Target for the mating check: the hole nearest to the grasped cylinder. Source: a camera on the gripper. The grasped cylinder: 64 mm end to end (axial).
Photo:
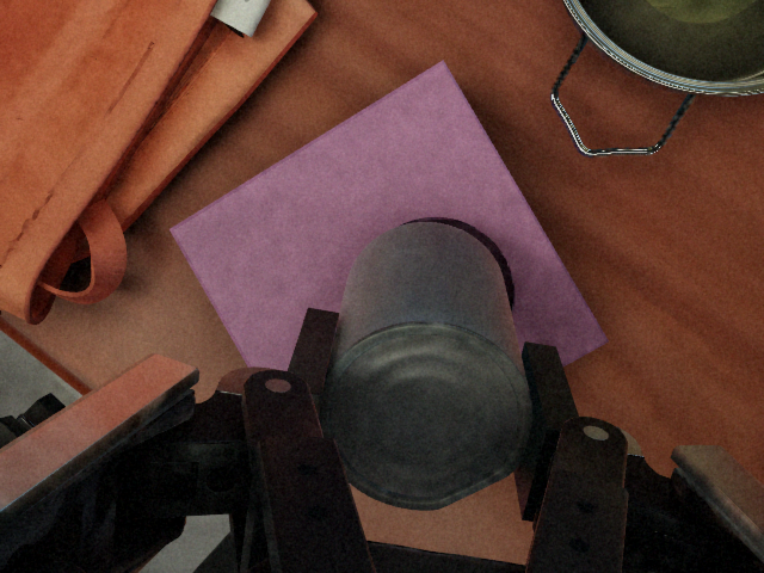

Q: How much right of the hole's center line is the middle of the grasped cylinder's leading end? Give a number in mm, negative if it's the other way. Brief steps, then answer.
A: Leading end at (425, 297), hole at (434, 296)
Gap along the axis ≈ 7.9 mm
Pushed straight in, it lands at (427, 295)
Its miss has a component of 7.4 px left
Scale that way ≈ 3.62 px/mm
Offset = 7.4 / 3.62 = 2.0 mm
Answer: -2.0

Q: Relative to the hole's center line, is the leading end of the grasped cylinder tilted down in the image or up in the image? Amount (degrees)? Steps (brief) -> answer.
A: Leading end at (425, 297)
50 mm back along its center line: (424, 388)
If it were straight, that would be at (407, 309)
The difference has a component of 81.0 px down in the image
At about 4.72 px/mm, that's 81.0 / 4.72 = 17.2 mm
Its rear end leans asin(17.2 / 50) = 20° that way, so its leading end points up in the image
Answer: 20° up

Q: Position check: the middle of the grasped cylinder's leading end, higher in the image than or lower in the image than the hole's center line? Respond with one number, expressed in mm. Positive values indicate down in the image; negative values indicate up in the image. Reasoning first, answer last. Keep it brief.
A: Leading end at (425, 297), hole at (434, 296)
Gap along the axis ≈ 7.9 mm
Pushed straight in, it lands at (427, 295)
Its miss has a component of 0.6 px up in the image
Scale that way ≈ 3.62 px/mm
Offset = 0.6 / 3.62 = 0.2 mm
Answer: -0.2

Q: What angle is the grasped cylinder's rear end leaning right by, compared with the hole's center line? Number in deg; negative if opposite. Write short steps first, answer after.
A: Leading end at (425, 297)
50 mm back along its center line: (424, 388)
If it were straight, that would be at (407, 309)
The difference has a component of 15.8 px right
At about 4.72 px/mm, that's 15.8 / 4.72 = 3.3 mm
Its rear end leans asin(3.3 / 50) = 4° that way, so its leading end points left
Answer: 4
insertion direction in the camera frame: [0.12, -0.04, 0.99]
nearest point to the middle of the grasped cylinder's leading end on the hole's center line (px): (432, 298)
